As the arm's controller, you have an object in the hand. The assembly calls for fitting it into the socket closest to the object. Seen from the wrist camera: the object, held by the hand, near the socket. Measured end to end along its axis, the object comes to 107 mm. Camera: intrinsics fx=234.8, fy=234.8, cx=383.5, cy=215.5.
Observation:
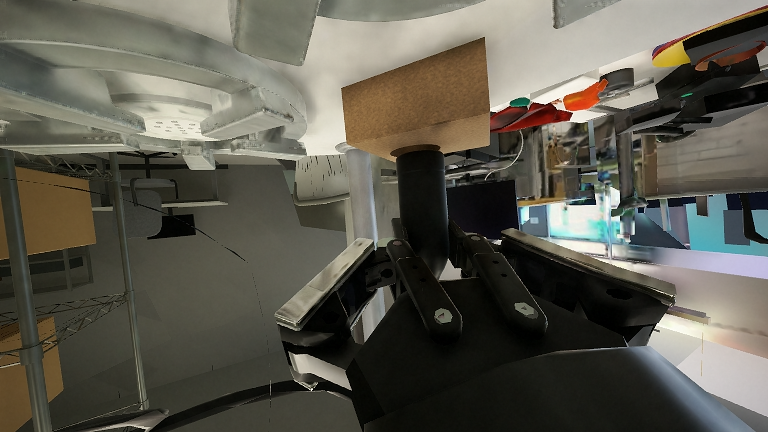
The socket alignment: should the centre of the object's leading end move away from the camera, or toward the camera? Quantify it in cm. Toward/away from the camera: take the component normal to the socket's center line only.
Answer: Can't tell exactly from this view: somewhere between 0.5 cm toward and 0.8 cm away. I'd look again from closer, or from another side.
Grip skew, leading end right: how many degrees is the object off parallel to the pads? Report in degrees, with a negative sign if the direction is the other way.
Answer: -0.7
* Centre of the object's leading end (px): [419, 155]
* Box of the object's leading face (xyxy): [395, 148, 443, 160]
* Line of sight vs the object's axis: 77.5°
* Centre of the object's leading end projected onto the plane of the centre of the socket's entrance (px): [418, 149]
